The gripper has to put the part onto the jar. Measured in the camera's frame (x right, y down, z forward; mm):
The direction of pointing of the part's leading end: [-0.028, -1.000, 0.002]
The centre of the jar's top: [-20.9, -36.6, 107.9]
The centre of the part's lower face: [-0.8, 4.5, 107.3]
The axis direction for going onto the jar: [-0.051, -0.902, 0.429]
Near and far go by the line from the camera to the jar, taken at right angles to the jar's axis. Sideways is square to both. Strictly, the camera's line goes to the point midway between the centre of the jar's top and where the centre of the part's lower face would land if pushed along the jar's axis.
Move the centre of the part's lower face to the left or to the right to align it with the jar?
left
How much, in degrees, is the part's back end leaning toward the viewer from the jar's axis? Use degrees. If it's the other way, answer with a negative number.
-25.4
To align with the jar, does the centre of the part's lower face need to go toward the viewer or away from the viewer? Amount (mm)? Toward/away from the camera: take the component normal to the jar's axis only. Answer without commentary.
toward, 15 mm
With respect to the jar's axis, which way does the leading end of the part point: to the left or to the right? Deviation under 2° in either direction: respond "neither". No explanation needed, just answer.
neither
